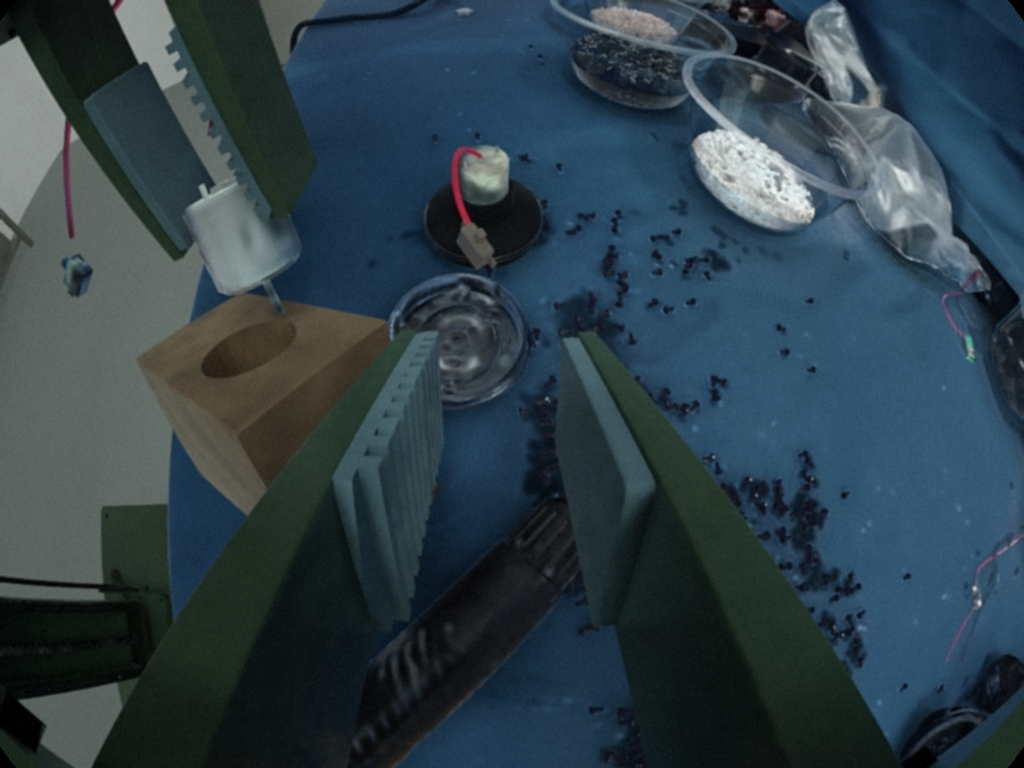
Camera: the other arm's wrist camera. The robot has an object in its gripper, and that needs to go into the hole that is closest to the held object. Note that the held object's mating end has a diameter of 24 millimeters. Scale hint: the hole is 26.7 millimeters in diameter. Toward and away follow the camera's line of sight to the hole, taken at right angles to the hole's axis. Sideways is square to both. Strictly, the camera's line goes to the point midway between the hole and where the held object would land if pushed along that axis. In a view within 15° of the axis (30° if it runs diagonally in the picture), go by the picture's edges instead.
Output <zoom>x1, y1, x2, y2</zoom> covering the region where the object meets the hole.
<zoom>30, 0, 480, 450</zoom>
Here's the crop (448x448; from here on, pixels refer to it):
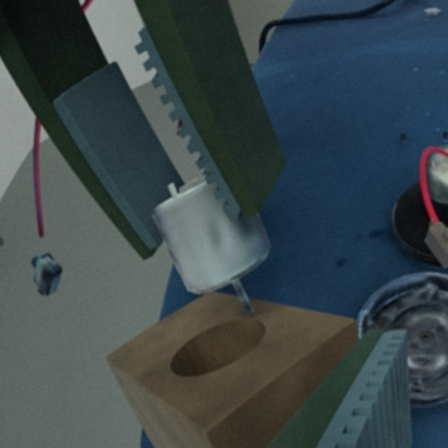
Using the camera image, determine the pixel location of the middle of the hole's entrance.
(216, 345)
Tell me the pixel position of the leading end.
(250, 311)
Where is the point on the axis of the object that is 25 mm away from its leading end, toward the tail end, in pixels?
(211, 227)
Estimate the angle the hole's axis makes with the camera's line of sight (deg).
67
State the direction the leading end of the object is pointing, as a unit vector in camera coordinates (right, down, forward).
[0.17, 0.75, 0.64]
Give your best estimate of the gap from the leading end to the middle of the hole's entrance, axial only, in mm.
2
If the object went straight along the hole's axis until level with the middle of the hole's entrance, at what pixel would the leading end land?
(252, 318)
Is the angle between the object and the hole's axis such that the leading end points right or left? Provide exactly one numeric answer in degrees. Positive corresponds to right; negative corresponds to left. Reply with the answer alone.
+8
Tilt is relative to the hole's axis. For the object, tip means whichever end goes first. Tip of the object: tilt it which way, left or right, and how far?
8° to the left
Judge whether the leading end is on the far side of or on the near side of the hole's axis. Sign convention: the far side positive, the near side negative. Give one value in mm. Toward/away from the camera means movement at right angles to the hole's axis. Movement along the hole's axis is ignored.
+7
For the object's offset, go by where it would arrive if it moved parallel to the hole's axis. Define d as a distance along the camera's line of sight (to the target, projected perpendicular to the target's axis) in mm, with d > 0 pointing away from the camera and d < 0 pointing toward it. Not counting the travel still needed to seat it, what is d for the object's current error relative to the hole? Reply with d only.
7
